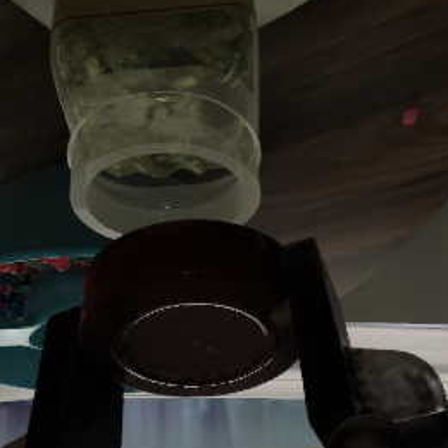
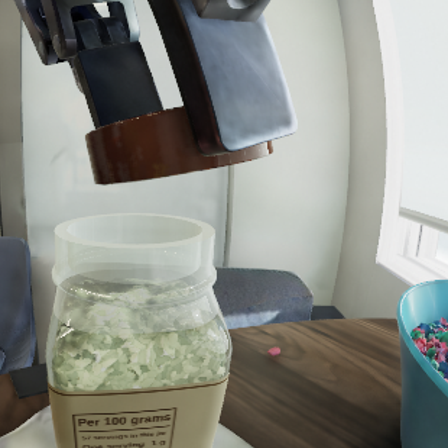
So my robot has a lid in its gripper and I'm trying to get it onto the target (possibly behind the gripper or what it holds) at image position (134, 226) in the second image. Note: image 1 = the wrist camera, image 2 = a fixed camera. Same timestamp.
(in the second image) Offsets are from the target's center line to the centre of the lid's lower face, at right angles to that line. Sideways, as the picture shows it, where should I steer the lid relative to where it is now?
Further left
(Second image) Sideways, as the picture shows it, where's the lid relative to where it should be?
Too far right
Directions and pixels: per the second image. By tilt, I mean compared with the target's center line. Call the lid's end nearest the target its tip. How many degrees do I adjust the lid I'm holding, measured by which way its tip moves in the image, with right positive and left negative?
-11.5°
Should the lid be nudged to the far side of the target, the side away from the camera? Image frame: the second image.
No
